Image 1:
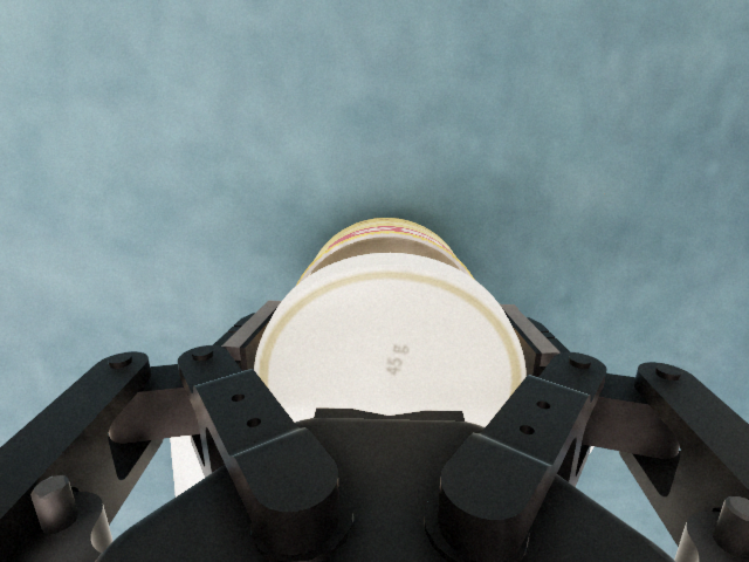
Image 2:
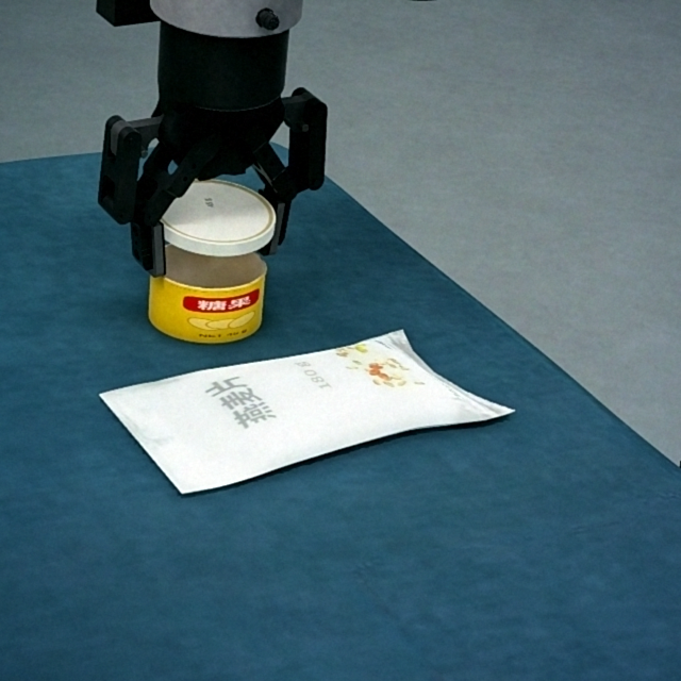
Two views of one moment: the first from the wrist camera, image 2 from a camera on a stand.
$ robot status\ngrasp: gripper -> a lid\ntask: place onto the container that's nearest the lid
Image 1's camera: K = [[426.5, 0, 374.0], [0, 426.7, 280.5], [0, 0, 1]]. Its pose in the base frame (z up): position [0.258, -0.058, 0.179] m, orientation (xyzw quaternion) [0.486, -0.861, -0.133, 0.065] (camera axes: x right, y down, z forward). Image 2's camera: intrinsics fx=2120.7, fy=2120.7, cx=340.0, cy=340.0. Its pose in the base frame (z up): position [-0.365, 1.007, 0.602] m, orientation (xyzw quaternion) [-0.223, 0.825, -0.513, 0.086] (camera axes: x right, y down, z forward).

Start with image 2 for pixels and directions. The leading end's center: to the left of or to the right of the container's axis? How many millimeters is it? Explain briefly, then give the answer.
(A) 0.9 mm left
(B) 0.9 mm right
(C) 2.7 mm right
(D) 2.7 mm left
Leading end at [212, 222], container at [208, 263]
Gap along the axis ≈ 27.9 mm
Pushed straight on, it lands at [209, 264]
Its miss has a component of 1.4 px to the right
Scale that way ≈ 1.63 px/mm
Offset = 1.4 / 1.63 = 0.9 mm
Answer: B
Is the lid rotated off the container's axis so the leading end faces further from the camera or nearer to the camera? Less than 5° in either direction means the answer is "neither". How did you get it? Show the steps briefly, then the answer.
Leading end at [212, 222]
10 mm back along its center line: [214, 208]
If it were straight, that would be at [213, 207]
The difference has a component of 0.8 px nearer to the camera
At about 0.67 px/mm, that's 0.8 / 0.67 = 1.2 mm
Its back end leans asin(1.2 / 10) = 7° that way, so its leading end points further from the camera
Answer: Further
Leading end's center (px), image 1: [388, 371]
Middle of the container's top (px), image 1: [386, 330]
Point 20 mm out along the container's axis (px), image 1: [386, 356]
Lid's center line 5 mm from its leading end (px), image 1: [388, 382]
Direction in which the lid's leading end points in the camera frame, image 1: [0.03, -0.41, 0.91]
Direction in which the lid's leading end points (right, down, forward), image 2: [-0.14, 0.82, 0.56]
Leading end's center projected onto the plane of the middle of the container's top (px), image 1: [387, 333]
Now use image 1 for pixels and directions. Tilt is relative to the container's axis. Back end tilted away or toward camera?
away
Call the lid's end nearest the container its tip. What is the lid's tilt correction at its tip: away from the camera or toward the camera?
The tip needs 7° away from the camera.
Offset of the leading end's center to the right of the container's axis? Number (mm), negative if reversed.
0.4
